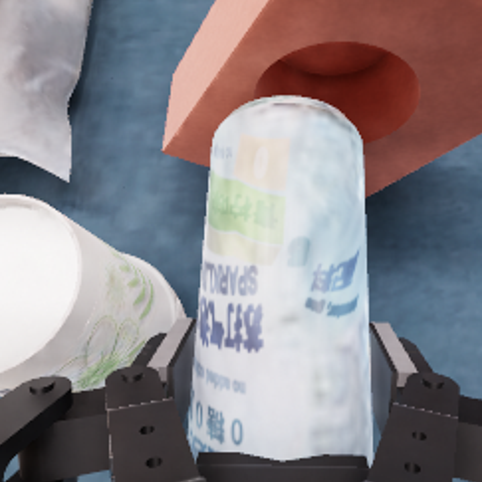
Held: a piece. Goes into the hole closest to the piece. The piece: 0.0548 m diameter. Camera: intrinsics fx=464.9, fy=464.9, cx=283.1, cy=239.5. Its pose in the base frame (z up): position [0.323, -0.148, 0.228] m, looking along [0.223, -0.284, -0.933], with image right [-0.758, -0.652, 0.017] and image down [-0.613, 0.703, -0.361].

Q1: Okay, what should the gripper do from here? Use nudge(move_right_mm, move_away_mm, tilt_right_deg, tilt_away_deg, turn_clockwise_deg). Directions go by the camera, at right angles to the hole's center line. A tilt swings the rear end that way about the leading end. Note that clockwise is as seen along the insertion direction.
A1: nudge(17.1, -9.9, 0, -2, 0)
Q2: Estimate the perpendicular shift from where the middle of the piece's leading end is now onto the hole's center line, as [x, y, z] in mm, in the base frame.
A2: [-12.8, -10.3, 11.0]
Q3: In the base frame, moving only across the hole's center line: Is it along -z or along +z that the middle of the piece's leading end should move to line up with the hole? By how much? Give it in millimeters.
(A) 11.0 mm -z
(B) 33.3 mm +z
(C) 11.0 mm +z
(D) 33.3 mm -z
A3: C
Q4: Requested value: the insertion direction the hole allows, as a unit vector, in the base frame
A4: [0.63, -0.78, 0.00]
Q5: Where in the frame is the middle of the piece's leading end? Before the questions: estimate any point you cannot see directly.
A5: (287, 134)
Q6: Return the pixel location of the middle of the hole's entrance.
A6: (335, 103)
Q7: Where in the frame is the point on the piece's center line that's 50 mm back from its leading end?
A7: (284, 263)
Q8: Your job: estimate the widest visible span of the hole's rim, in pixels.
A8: 167 px
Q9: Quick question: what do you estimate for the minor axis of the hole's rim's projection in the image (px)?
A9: 106 px
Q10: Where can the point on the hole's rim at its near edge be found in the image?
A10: (340, 41)
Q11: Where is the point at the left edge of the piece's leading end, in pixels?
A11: (222, 134)
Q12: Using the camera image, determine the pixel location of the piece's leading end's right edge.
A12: (353, 134)
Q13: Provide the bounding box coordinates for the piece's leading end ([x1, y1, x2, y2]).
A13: [222, 93, 353, 165]
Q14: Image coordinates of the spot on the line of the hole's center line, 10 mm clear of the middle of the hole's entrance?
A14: (335, 127)
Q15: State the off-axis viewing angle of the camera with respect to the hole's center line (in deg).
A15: 52.5°
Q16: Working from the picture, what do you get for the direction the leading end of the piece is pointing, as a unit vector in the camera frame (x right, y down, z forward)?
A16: [0.03, -0.95, 0.32]
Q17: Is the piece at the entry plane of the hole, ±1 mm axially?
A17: No
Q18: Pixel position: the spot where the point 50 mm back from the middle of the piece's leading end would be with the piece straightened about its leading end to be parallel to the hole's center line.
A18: (283, 261)
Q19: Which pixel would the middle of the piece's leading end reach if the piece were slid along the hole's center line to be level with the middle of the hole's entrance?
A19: (288, 120)
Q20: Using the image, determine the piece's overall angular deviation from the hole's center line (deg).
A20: 2.5°
